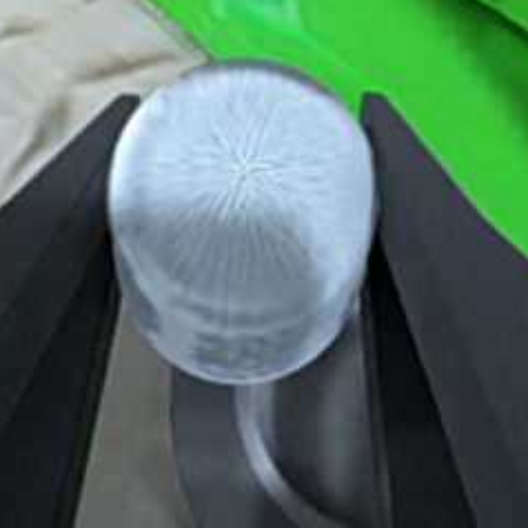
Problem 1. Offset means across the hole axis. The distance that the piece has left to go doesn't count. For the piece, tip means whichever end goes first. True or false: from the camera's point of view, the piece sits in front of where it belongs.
False
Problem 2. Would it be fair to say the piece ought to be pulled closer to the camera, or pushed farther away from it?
pulled
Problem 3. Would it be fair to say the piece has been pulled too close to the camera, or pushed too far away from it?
pushed
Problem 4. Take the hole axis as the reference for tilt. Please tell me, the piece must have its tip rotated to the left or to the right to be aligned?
To the right.
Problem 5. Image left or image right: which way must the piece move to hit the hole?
Image right
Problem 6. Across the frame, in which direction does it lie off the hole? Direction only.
left
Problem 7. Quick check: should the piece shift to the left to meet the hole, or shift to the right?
It should shift to the right.
